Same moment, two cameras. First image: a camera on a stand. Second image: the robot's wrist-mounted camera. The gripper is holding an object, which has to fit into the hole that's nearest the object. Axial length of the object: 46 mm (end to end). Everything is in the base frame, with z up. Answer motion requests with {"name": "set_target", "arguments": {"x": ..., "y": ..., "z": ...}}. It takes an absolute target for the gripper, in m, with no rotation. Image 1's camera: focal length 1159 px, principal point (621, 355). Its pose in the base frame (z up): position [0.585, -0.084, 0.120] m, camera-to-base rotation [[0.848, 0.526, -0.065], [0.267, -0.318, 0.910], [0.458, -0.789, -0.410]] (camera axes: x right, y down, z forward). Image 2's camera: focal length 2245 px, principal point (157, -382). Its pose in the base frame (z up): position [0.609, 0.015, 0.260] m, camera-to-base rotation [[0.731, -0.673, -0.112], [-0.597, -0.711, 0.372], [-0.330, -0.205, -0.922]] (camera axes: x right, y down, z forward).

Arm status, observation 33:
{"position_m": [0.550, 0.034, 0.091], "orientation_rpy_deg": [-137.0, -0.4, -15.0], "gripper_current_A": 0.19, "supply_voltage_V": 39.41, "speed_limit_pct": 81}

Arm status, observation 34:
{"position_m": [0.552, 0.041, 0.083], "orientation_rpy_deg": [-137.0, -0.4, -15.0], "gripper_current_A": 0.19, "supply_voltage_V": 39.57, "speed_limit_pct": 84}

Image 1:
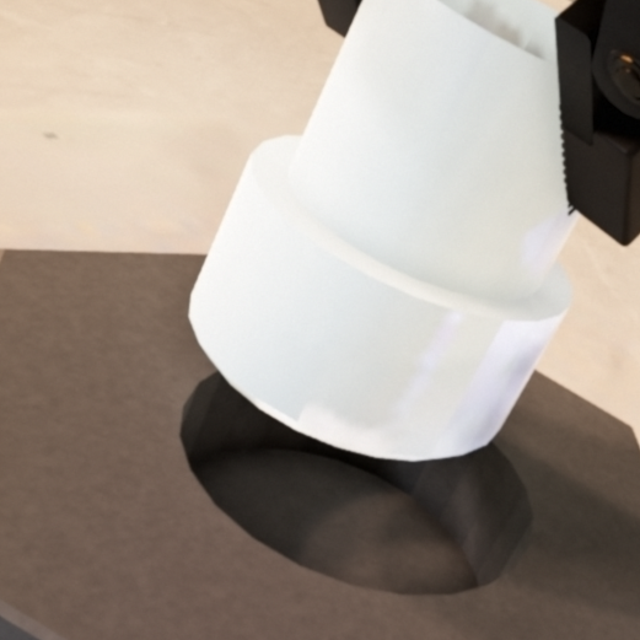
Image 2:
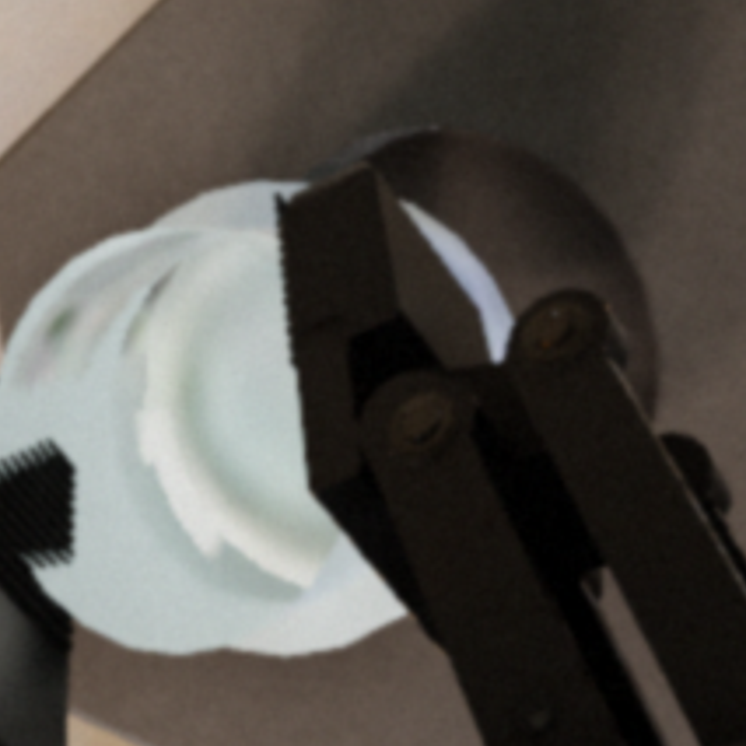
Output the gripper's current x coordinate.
0.552

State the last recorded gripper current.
0.19 A

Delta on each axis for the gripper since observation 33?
[0.002, 0.007, -0.008]
